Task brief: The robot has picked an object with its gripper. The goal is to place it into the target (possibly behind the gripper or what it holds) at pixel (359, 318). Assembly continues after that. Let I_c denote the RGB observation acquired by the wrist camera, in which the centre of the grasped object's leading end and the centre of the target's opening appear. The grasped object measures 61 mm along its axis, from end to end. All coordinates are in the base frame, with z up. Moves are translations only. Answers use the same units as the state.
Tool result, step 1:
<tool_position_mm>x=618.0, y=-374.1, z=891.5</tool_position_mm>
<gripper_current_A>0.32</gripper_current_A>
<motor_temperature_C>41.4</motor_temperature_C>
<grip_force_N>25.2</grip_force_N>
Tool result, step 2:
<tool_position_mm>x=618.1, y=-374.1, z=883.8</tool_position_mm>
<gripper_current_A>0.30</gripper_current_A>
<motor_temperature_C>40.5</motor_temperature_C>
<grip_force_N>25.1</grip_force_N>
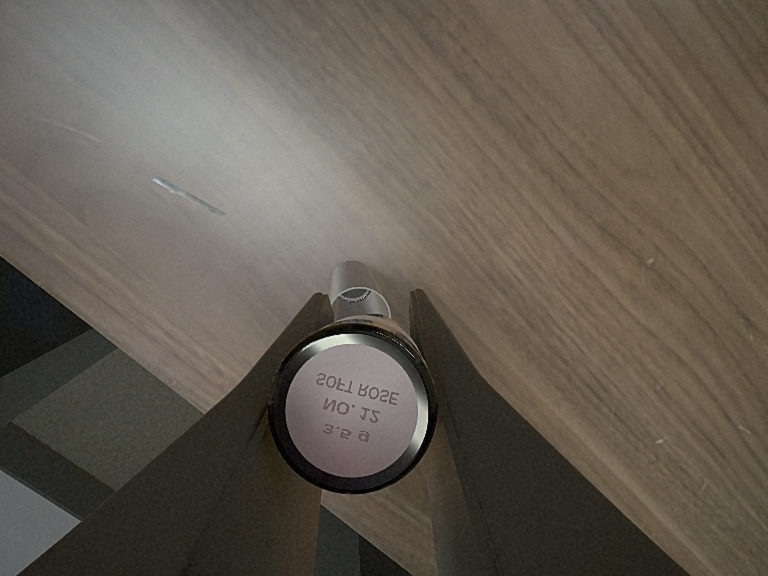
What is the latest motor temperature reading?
40.5 C
